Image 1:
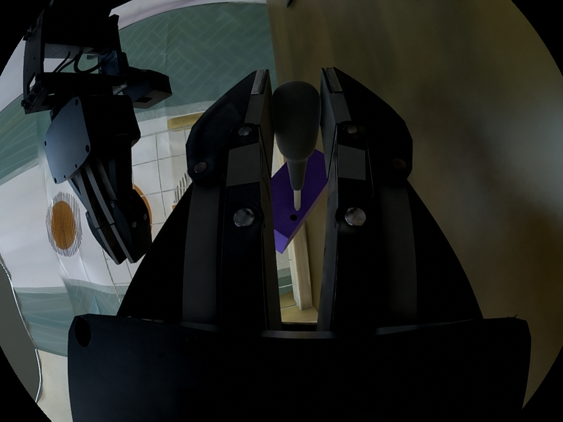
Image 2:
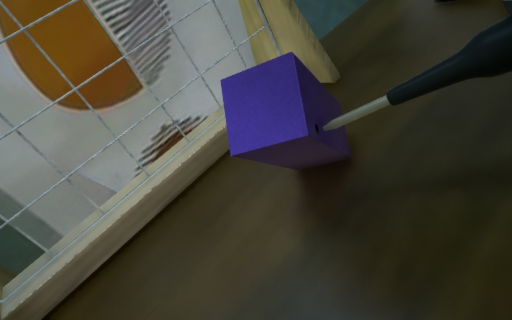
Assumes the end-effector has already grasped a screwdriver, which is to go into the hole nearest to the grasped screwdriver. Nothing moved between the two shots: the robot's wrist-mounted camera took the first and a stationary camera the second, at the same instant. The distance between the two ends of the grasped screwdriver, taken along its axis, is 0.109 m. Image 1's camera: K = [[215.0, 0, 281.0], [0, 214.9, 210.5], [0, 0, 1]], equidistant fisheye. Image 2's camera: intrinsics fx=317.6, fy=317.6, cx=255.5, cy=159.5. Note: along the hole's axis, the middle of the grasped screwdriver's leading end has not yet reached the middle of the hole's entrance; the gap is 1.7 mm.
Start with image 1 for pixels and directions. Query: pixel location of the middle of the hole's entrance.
(293, 217)
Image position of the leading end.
(297, 209)
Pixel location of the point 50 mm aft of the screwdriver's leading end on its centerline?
(297, 172)
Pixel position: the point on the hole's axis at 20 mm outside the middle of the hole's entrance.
(298, 205)
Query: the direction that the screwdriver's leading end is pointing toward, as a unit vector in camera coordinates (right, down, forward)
[0.07, 0.44, 0.90]
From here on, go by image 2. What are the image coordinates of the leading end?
(323, 128)
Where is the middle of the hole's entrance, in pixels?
(317, 129)
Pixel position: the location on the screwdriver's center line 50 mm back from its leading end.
(423, 83)
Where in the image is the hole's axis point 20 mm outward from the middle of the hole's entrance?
(356, 118)
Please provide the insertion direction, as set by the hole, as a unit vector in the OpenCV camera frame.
[-0.87, 0.22, 0.44]
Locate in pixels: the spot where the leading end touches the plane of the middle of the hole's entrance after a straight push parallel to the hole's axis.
(320, 129)
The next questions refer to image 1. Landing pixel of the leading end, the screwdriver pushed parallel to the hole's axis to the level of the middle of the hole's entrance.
(297, 210)
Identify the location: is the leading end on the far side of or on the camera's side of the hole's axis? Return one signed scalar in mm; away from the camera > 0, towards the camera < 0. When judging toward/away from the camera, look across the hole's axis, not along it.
7
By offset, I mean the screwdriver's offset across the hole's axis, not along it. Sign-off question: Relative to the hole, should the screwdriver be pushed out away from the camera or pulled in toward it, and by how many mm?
In toward the camera, 7 mm
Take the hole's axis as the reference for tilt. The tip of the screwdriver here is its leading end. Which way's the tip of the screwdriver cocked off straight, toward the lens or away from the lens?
Away
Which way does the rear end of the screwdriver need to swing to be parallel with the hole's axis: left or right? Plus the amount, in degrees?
Right, 9°
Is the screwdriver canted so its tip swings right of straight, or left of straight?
Right
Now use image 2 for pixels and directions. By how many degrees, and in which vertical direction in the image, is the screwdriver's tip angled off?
9° down
